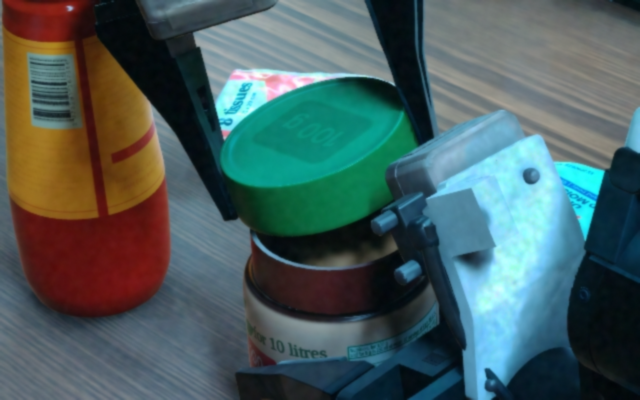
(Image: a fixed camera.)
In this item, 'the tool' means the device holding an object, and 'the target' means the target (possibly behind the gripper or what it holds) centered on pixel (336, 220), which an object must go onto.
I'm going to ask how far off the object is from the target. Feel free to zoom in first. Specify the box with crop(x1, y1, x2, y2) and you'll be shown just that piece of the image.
crop(170, 30, 540, 400)
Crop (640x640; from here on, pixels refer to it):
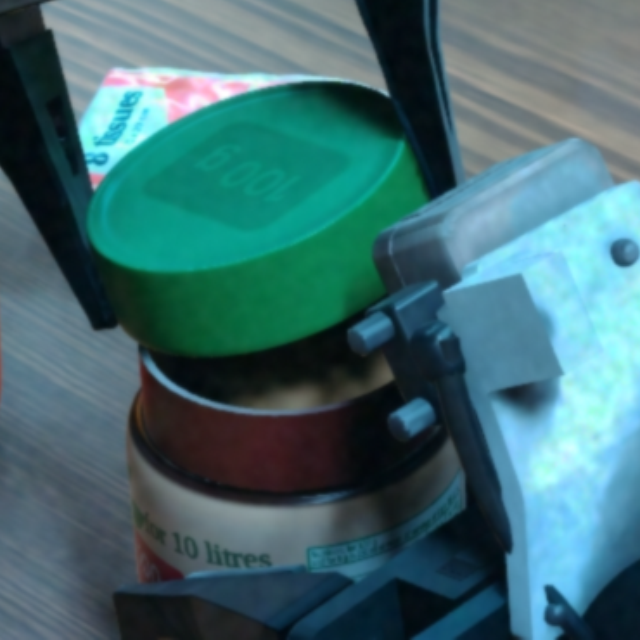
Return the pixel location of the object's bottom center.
(275, 255)
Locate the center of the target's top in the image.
(287, 329)
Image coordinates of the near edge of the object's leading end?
(280, 346)
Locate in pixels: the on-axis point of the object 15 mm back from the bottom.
(252, 193)
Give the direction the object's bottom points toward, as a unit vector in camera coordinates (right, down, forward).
[0.31, 0.81, 0.50]
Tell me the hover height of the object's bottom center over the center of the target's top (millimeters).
10 mm
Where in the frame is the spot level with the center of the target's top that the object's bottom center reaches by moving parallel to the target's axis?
(278, 298)
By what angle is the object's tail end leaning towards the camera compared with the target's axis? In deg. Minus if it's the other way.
-0.7
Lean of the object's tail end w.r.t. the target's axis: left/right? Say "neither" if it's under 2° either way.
left
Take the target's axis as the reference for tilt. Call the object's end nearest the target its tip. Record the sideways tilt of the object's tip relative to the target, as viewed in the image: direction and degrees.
Right, 14.8°
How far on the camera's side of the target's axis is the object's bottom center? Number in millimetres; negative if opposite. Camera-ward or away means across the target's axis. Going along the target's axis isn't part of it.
-12
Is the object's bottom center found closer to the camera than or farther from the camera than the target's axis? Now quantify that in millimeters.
farther, 12 mm
